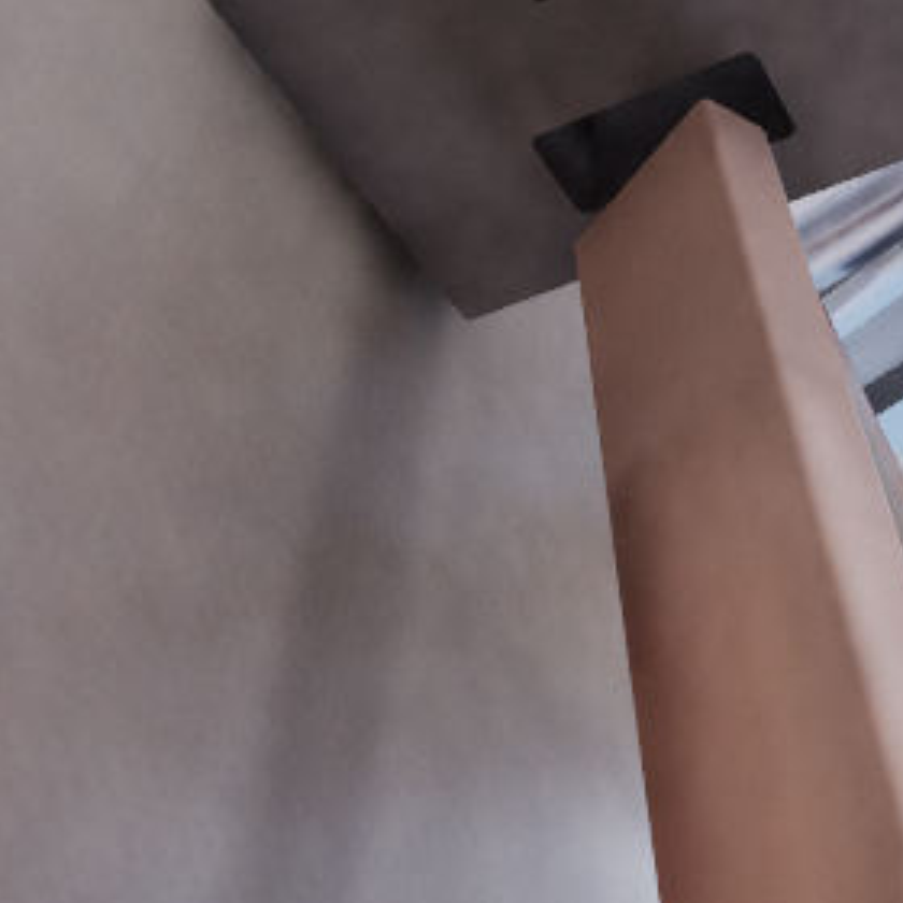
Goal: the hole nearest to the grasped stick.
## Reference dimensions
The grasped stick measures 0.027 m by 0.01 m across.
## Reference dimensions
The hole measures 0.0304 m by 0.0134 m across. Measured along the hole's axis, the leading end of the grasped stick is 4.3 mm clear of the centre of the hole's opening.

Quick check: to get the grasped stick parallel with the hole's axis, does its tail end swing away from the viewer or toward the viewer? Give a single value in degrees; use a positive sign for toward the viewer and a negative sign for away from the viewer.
+0.9

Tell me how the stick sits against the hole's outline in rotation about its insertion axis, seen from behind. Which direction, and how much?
Counterclockwise, 26.1 degrees

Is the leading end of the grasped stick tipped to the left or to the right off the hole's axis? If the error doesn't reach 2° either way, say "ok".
Left

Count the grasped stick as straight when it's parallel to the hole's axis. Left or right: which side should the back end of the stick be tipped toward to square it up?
Left

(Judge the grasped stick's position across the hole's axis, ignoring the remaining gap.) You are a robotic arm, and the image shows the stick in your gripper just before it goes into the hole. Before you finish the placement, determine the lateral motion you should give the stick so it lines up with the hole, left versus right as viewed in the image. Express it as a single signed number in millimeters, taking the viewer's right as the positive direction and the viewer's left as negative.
-0.9 mm

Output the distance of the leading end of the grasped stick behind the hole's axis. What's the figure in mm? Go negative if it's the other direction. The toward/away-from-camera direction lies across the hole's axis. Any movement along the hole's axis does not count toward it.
+5.0

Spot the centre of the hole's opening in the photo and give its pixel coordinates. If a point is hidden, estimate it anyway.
(663, 136)

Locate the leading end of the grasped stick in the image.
(667, 190)

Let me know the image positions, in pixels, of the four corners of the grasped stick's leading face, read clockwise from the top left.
(703, 95), (767, 131), (635, 276), (571, 247)

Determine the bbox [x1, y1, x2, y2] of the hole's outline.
[527, 48, 799, 216]

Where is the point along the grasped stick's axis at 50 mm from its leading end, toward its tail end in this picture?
(743, 527)

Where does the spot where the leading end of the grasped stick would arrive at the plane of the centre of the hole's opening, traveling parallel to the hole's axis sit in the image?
(669, 169)
